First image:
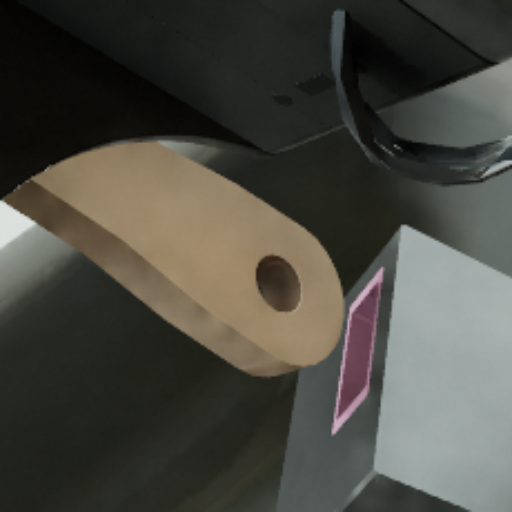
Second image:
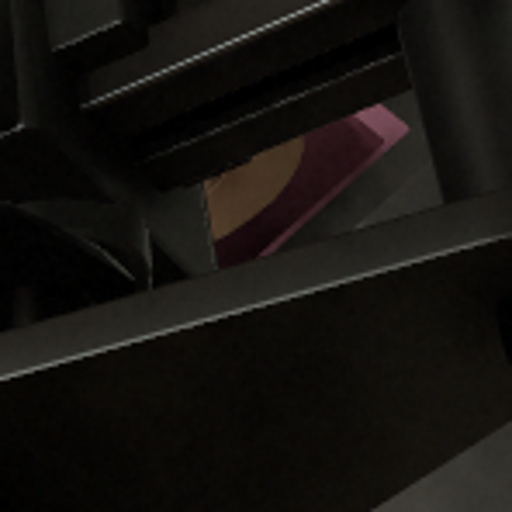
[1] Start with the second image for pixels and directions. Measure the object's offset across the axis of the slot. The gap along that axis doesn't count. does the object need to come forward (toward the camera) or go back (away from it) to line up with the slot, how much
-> back, 3.5 mm

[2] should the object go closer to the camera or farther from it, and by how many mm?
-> farther from the camera, 3.5 mm

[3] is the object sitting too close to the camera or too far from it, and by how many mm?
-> too close to the camera, 3.5 mm

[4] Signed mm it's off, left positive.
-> 2.8 mm

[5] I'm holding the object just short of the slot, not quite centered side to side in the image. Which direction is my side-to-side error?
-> Leftward.

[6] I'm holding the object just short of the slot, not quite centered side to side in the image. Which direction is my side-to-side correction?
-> Rightward.

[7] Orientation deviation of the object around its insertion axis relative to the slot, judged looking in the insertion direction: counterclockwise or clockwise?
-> clockwise

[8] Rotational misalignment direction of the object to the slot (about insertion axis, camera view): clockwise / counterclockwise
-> clockwise

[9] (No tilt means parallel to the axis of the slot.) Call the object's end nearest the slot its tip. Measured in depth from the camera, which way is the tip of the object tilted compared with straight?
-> Away from the camera
